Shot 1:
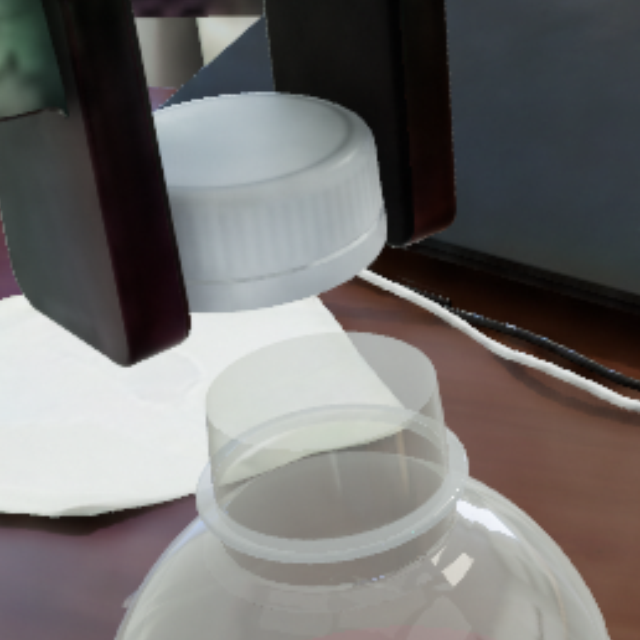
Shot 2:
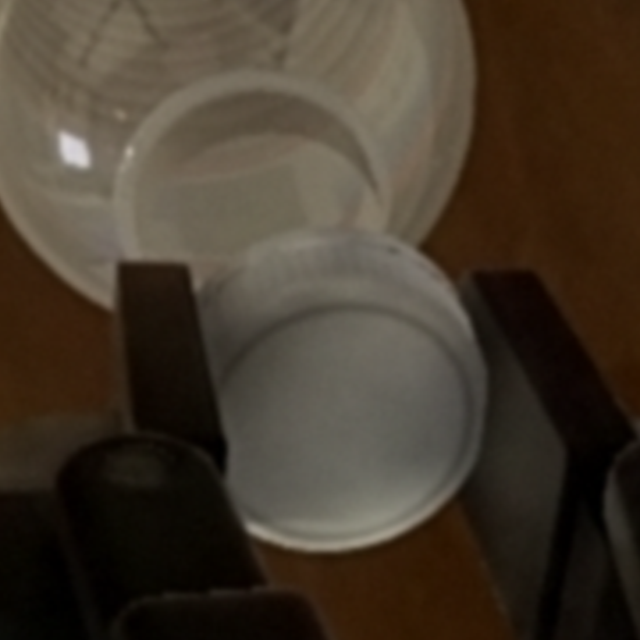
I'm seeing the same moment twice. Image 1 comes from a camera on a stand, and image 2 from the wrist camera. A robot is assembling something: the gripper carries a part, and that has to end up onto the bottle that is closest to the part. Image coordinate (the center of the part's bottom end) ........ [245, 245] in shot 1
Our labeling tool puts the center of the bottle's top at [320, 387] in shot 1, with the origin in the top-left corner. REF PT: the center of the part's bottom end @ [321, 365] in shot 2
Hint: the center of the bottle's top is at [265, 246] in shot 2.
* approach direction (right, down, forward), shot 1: [0.07, 0.90, 0.43]
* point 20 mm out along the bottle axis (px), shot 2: [289, 339]
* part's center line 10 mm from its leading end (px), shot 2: [337, 416]
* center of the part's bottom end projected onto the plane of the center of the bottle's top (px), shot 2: [299, 286]
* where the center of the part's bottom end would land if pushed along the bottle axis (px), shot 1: [266, 387]

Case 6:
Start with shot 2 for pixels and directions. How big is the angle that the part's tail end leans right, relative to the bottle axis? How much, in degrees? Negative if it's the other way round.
+1

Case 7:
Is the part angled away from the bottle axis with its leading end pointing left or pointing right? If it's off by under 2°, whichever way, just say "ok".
ok

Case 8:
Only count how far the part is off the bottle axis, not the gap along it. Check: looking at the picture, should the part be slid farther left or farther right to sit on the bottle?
Farther left

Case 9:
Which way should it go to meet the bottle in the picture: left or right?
Left

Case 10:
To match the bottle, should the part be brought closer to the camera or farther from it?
Closer

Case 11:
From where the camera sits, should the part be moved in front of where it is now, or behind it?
in front

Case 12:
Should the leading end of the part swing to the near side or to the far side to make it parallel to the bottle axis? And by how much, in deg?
1° to the near side

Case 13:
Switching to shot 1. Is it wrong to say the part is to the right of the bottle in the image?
Yes

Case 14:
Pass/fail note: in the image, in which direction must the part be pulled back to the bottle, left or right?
Right
